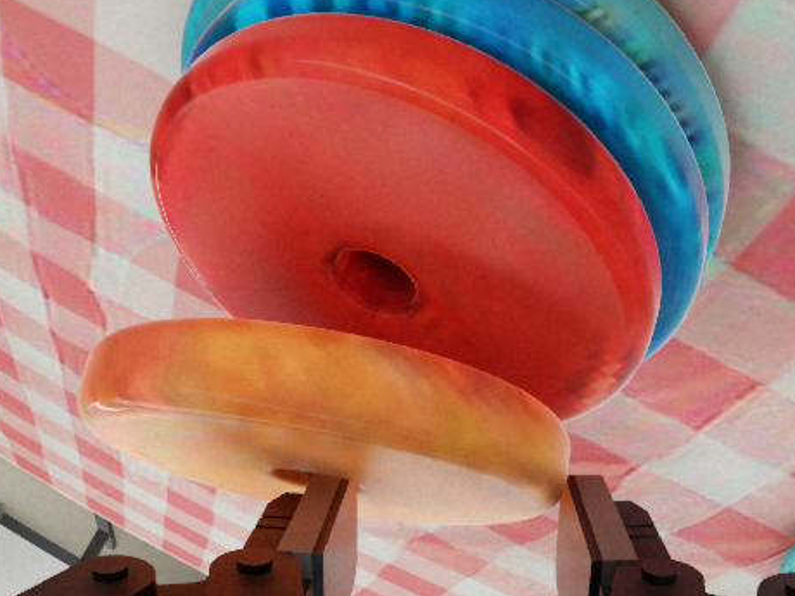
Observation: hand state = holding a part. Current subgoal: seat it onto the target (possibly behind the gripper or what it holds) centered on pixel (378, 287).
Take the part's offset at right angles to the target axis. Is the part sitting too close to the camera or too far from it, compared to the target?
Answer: Too far
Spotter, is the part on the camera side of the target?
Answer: No
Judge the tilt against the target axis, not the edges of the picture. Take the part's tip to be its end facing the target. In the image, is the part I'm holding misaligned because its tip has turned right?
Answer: No
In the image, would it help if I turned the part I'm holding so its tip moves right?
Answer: Yes
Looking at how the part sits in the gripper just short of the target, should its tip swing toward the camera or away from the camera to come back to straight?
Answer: Its tip should swing 10° away from the camera.
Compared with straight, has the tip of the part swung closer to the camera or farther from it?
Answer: closer
